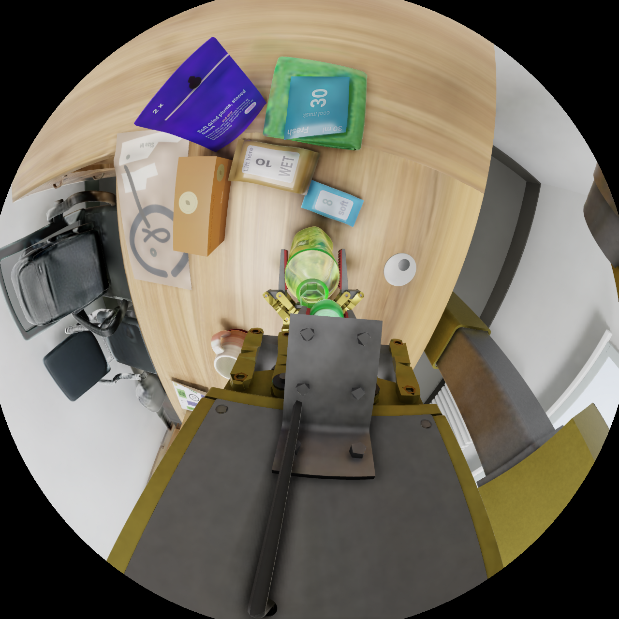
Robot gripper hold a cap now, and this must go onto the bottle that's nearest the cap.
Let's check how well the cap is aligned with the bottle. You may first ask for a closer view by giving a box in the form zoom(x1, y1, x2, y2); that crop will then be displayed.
zoom(290, 270, 390, 370)
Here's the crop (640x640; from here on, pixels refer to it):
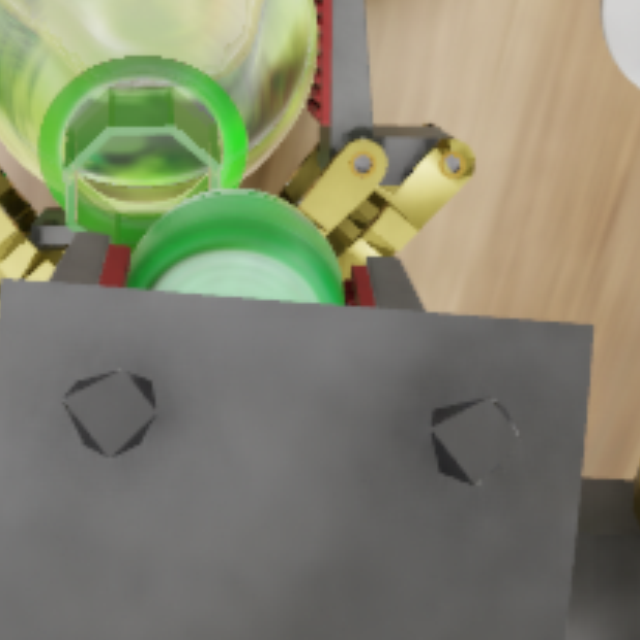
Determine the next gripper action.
Swing the cap's tail end 4° to the right and 9° away from the viewer, pivoting on its leading end. Move the cap 12.3 mm to the left and 7.3 mm toward the viewer. Then guide it straight on.
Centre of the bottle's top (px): (143, 196)
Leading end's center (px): (235, 281)
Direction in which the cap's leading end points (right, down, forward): [0.09, -0.38, 0.92]
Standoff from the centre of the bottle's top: 13.0 mm
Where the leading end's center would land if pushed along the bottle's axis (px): (229, 233)
